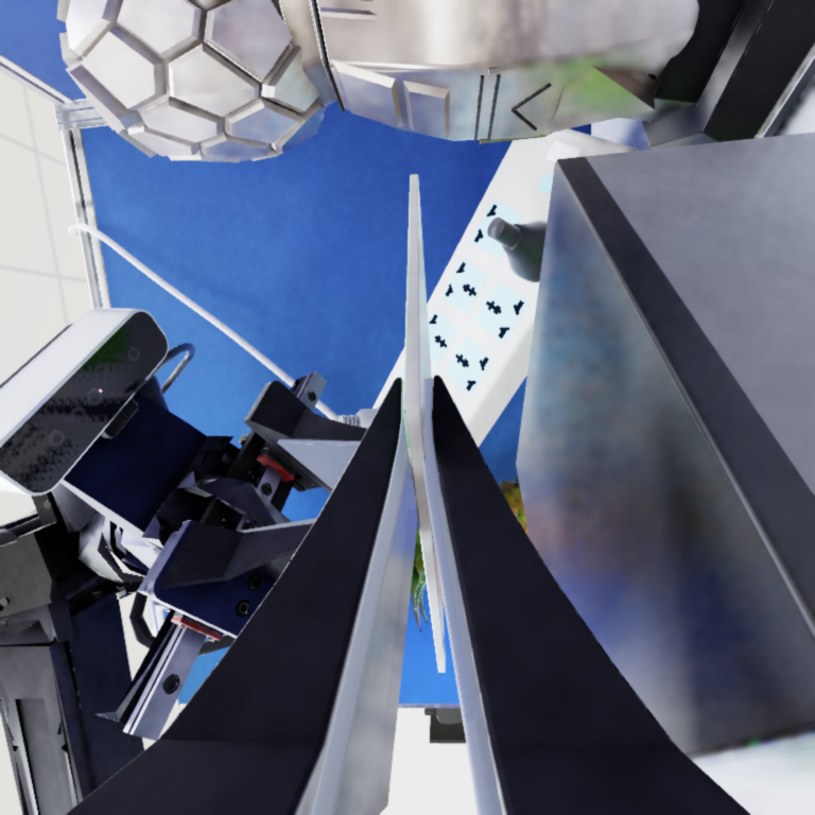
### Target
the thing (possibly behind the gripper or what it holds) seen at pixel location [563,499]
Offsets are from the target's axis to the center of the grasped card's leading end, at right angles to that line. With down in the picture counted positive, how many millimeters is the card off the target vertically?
-21 mm

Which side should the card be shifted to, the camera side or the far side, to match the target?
The far side, 8 mm.
